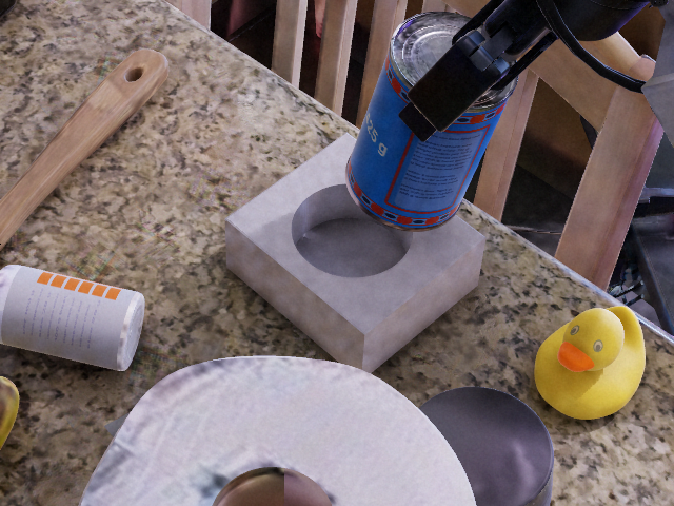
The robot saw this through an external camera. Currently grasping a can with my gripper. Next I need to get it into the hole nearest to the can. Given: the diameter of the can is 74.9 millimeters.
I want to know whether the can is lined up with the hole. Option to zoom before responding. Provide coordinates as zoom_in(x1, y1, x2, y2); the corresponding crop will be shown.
zoom_in(150, 20, 540, 410)
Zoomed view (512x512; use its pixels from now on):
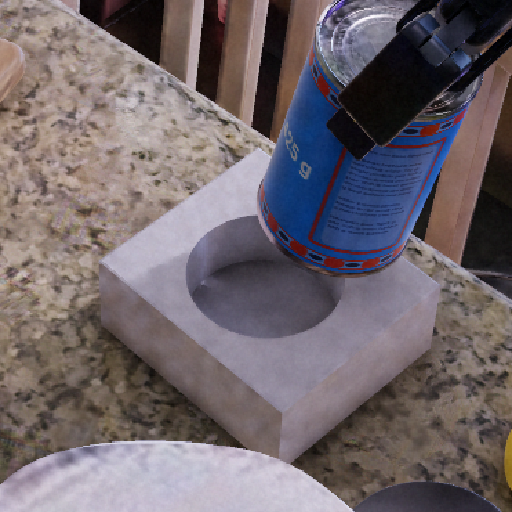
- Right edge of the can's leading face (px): (409, 231)
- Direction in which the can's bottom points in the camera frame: [-0.22, 0.59, 0.78]
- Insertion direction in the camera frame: [-0.03, 0.62, 0.78]
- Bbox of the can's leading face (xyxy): [256, 154, 409, 278]
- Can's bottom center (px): (333, 215)
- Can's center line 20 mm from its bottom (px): (344, 187)
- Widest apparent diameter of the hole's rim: 159 px
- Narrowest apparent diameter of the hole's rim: 123 px
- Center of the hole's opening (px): (265, 275)
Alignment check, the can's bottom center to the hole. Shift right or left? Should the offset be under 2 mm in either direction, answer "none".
Left
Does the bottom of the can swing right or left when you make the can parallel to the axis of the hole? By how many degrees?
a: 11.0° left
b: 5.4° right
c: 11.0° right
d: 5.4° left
c
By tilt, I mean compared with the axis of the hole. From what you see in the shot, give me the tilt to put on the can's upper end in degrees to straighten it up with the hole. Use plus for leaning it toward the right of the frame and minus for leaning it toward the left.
-11.0°
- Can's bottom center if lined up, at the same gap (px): (268, 233)
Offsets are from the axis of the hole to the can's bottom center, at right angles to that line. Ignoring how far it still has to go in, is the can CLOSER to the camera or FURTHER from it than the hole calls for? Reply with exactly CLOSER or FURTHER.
FURTHER
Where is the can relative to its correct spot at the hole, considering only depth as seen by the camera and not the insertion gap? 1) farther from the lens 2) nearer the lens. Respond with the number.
1
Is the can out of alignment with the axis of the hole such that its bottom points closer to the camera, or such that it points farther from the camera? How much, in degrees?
0.5° farther
